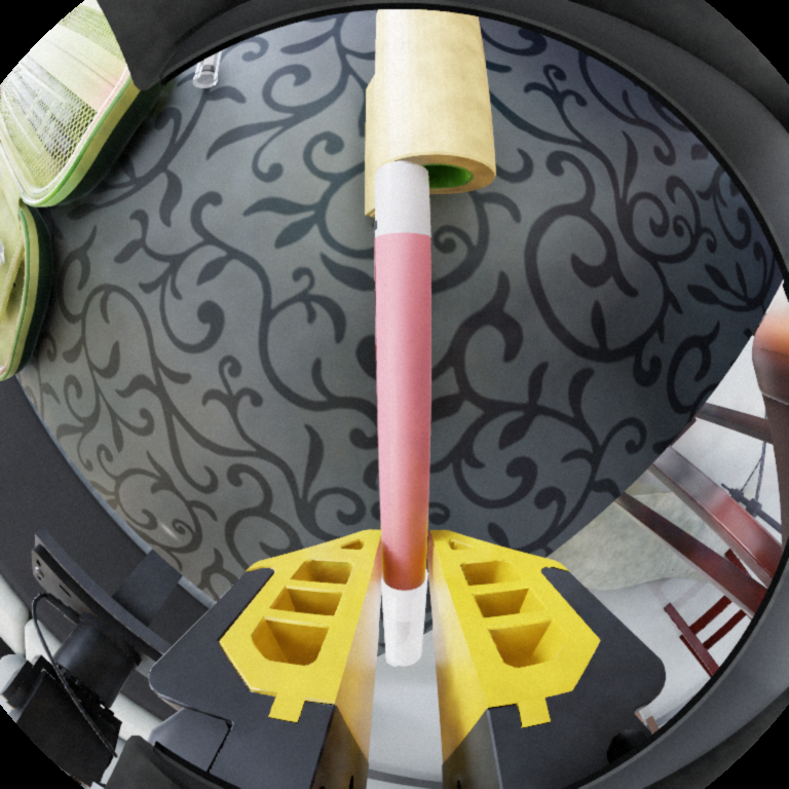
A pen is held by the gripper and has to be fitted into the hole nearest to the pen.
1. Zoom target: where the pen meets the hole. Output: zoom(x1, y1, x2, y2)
zoom(250, 110, 540, 400)
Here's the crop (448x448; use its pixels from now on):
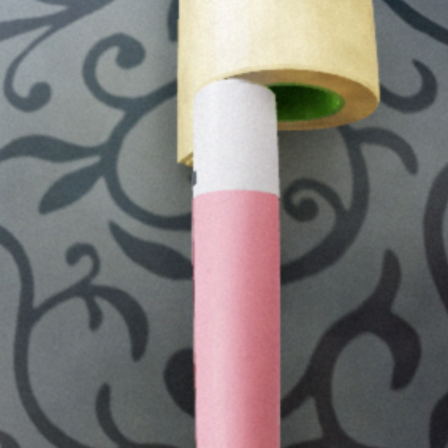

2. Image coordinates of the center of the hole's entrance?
(286, 104)

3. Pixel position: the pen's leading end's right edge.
(275, 91)

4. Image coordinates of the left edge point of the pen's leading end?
(194, 93)

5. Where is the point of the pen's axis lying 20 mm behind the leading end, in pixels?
(236, 227)

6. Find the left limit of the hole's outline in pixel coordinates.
(233, 104)

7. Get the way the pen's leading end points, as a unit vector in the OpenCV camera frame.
[-0.01, -0.97, -0.24]

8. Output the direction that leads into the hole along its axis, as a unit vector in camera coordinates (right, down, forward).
[-0.01, -0.96, -0.27]

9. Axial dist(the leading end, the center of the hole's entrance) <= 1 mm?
yes

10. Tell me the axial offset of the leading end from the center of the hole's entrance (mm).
0.3

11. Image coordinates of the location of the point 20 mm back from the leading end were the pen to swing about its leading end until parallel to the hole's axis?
(236, 228)

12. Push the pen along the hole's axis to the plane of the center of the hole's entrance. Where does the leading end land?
(234, 90)

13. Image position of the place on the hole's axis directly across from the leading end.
(286, 105)

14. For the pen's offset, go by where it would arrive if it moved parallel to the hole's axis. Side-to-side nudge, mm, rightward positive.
7.3 mm

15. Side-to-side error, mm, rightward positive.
-7.3 mm

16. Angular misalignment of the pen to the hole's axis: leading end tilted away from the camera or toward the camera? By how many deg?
2° away

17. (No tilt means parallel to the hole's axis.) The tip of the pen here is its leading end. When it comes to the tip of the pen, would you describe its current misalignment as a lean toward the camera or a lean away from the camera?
Away

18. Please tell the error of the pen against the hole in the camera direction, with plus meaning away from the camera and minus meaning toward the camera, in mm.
-6.0 mm

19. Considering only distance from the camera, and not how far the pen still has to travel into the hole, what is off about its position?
It is too close to the camera

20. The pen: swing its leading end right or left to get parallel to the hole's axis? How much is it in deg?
0°

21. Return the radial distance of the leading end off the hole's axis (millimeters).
9.4
